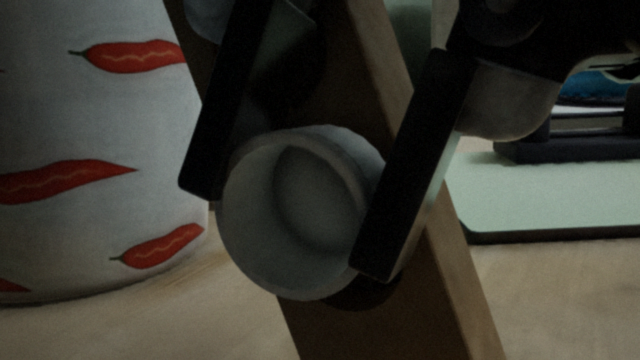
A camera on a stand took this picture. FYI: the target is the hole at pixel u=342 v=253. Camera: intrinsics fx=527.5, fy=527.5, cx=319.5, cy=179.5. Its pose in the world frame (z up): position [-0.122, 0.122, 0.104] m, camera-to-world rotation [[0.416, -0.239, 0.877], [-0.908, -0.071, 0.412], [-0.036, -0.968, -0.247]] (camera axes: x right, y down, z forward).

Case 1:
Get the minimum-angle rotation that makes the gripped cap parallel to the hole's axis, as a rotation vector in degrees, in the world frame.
[0, -1, -1]

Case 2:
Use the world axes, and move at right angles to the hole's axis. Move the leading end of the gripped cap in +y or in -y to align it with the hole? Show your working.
Move right ≈ -3.3 mm, along [0.00, -1.00, -0.04]
Move down in the image ≈ 19.8 mm, along [0.00, 0.04, -1.00]
y: -3.3 × -1.0 + 19.8 × 0.04 = 4.1 mm
Answer: +y

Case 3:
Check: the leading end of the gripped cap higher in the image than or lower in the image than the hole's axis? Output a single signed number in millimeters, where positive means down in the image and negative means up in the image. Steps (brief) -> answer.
Leading end at [331, 191], hole at [342, 253]
Gap along the axis ≈ 14.5 mm
Pushed straight in, it lands at [356, 175]
Its miss has a component of 80.3 px up in the image
Scale that way ≈ 4.05 px/mm
Offset = 80.3 / 4.05 = 19.8 mm
Answer: -19.8

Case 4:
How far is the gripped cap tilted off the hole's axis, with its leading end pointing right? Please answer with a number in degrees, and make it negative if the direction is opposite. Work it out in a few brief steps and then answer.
Leading end at [331, 191]
10 mm back along its center line: [310, 204]
If it were straight, that would be at [310, 205]
The difference has a component of 0.8 px right
At about 4.87 px/mm, that's 0.8 / 4.87 = 0.2 mm
Its rear end leans asin(0.2 / 10) = 1° that way, so its leading end points left
Answer: -1

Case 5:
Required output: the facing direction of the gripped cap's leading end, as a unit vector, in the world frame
[1.00, 0.02, -0.02]

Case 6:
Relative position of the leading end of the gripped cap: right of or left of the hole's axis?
Right

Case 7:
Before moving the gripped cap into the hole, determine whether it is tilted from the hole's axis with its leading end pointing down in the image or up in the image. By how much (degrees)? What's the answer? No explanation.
1° down

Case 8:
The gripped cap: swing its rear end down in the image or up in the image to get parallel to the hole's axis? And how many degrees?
1° down
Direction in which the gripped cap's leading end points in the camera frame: [0.40, -0.22, 0.89]
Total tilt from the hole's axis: 1°
